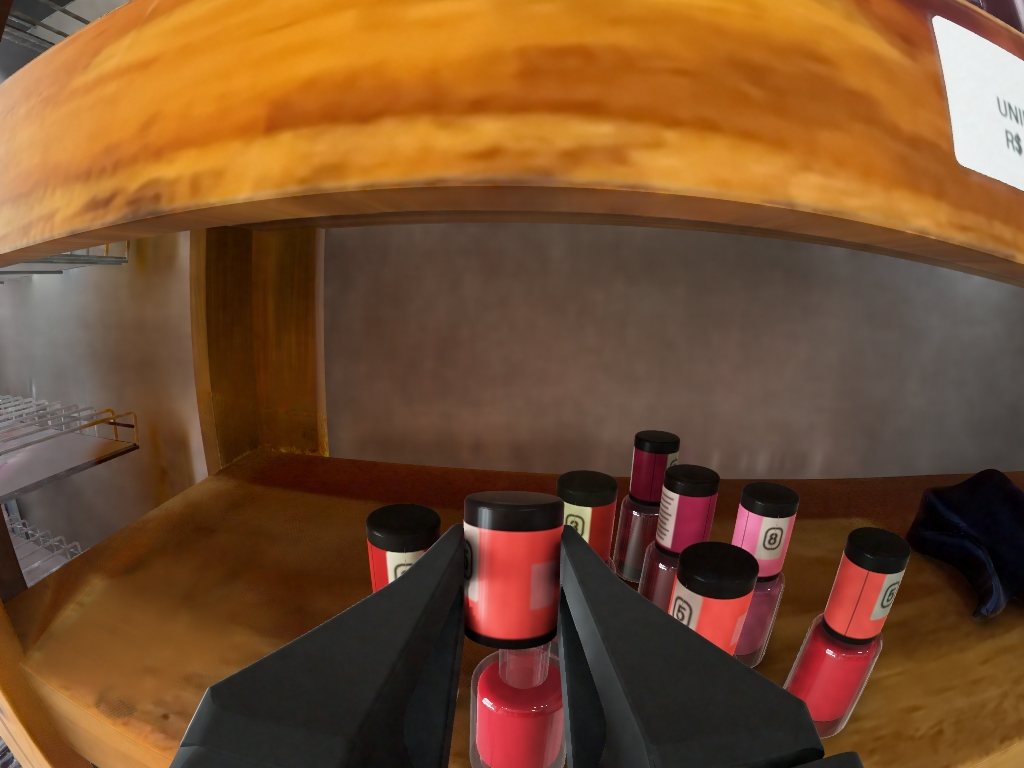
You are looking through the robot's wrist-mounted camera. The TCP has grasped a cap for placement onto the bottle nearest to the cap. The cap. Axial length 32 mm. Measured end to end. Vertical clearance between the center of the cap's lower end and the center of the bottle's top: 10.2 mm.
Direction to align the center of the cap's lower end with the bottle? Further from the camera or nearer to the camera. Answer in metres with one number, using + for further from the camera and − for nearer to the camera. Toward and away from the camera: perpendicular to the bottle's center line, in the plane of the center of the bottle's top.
0.0080

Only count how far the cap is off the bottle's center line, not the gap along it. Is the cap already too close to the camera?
Yes

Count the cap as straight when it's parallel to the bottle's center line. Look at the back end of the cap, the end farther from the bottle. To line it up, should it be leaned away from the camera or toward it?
Toward it

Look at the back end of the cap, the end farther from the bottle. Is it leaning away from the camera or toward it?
Away

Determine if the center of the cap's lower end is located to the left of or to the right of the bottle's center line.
left
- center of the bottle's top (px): x=525, y=641
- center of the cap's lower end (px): x=510, y=629
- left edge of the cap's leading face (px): x=463, y=627
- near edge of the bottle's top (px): x=524, y=657
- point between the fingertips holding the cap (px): x=512, y=545
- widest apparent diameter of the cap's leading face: 93 px
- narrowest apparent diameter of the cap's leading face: 37 px
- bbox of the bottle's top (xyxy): [499, 625, 551, 657]
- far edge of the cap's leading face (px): x=511, y=612
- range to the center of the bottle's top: 13.2 cm
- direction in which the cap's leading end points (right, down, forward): [-0.03, 1.00, -0.07]
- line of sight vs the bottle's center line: 49.6°
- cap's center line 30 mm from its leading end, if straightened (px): x=514, y=516
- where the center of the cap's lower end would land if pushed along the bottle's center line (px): x=508, y=660
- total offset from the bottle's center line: 0.0088 m
